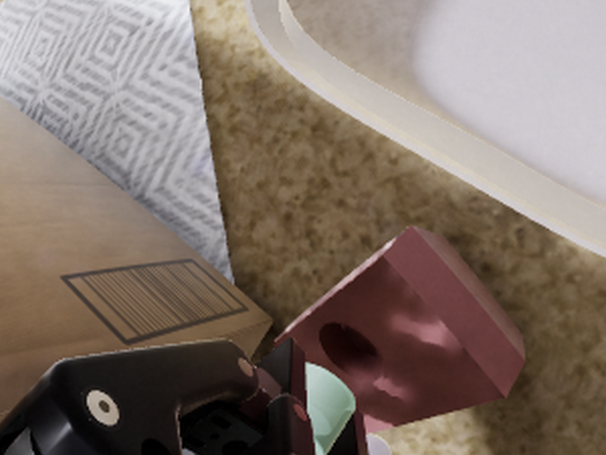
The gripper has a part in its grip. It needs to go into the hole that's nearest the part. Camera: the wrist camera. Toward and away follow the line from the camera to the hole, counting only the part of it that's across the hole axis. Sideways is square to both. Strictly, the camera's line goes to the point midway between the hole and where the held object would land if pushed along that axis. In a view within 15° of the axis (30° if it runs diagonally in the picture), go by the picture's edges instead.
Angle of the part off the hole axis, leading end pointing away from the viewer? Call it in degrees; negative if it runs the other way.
0
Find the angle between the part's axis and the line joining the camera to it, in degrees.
64°
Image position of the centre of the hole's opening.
[350, 353]
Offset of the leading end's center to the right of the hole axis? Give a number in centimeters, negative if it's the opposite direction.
0.1
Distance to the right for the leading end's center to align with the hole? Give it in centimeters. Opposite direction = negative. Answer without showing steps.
-0.1
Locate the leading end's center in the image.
[323, 388]
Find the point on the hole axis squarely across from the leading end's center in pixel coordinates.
[320, 388]
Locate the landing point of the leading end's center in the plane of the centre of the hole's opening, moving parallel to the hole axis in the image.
[353, 352]
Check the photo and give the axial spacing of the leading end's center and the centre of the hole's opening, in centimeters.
1.8 cm
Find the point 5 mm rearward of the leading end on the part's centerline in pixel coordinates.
[315, 399]
